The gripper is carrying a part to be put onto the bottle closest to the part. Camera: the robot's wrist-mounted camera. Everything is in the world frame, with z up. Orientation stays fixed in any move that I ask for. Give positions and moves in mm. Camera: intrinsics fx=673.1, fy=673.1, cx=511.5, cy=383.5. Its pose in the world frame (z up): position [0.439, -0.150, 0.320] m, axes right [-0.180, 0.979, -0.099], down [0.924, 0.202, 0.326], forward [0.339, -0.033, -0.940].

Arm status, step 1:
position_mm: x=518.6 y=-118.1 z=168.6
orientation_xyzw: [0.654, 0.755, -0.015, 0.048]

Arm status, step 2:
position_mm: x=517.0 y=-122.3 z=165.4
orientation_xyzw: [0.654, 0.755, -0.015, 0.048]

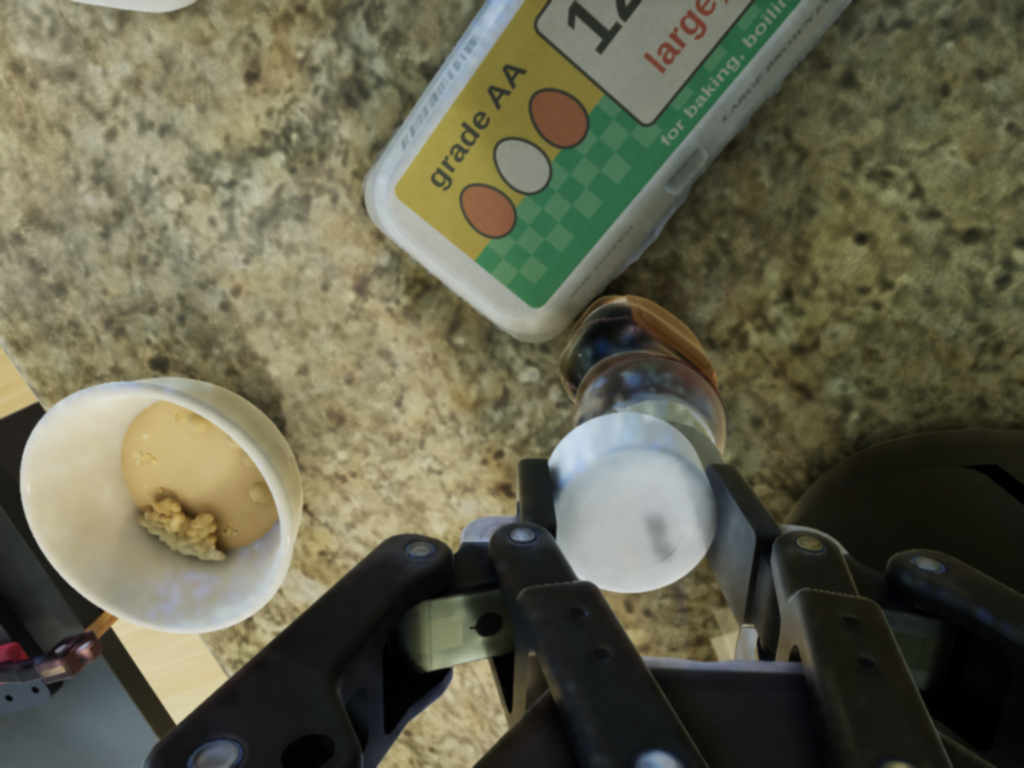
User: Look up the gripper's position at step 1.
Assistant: x=518.6 y=-118.1 z=168.6
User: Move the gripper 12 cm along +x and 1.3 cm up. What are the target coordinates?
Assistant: x=637.0 y=-122.3 z=178.4
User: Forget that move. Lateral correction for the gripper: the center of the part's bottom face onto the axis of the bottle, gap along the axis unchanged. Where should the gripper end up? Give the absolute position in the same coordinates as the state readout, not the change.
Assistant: x=520.3 y=-109.7 z=165.4
